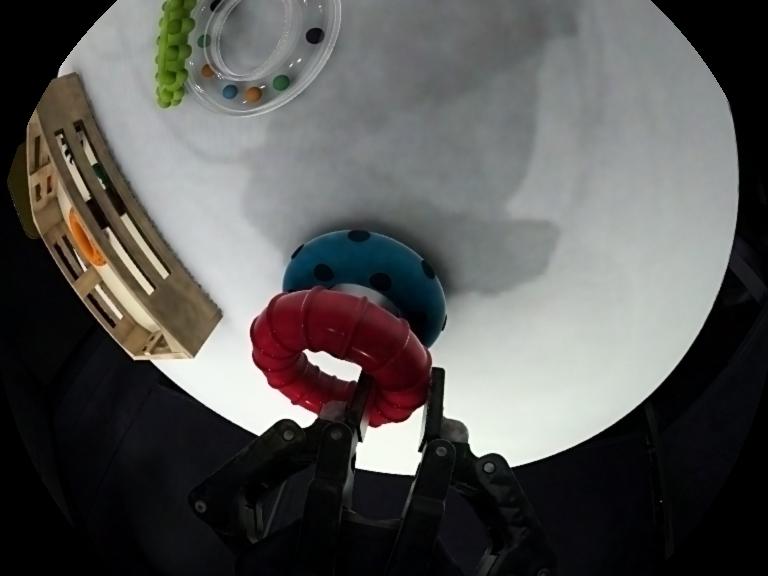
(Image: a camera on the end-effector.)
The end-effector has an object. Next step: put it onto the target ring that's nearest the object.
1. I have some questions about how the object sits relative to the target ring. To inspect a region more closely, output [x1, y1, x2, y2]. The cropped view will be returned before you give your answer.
[220, 150, 490, 420]
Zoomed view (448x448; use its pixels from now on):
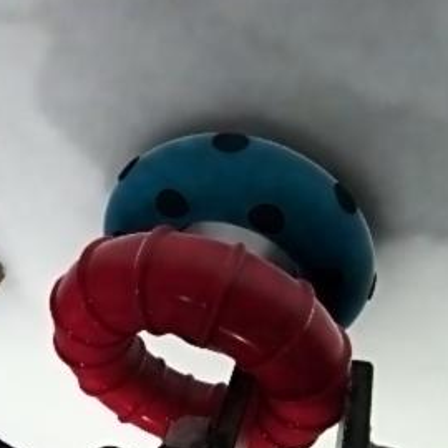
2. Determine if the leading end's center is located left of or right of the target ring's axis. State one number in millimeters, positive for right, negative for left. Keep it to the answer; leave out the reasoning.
-0.3
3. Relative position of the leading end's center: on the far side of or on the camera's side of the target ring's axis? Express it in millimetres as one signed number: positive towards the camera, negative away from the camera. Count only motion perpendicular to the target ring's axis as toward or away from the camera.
-7.7
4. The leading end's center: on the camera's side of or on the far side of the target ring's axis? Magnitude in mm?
far side, 7.7 mm
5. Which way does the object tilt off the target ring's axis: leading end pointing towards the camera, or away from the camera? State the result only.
away
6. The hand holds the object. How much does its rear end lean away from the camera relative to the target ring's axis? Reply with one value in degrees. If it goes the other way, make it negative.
-3
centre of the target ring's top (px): (222, 293)
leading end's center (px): (208, 329)
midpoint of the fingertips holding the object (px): (304, 368)
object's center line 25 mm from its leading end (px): (183, 391)
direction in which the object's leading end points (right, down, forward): [0.20, -0.59, 0.78]
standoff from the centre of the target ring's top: 9.9 mm
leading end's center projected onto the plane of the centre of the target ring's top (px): (216, 306)
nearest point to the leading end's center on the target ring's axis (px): (213, 316)
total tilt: 4 deg
